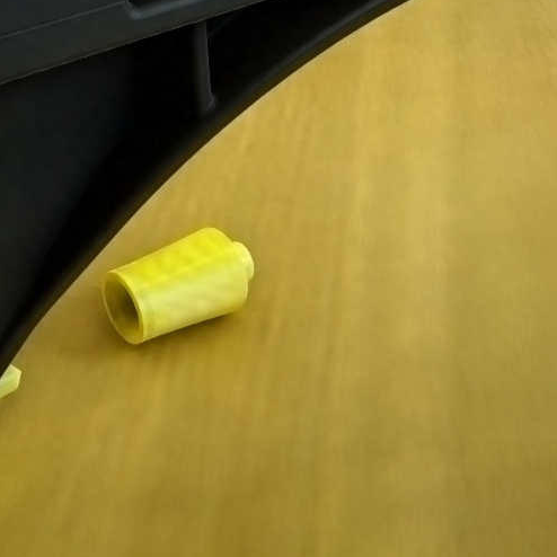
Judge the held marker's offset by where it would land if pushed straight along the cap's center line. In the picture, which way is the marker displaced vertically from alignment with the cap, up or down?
Down
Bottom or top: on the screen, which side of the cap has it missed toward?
bottom
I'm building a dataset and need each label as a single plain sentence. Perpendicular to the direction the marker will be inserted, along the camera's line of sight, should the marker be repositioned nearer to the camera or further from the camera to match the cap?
It should be repositioned further from the camera.
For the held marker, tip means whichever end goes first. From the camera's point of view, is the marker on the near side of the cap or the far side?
The near side.
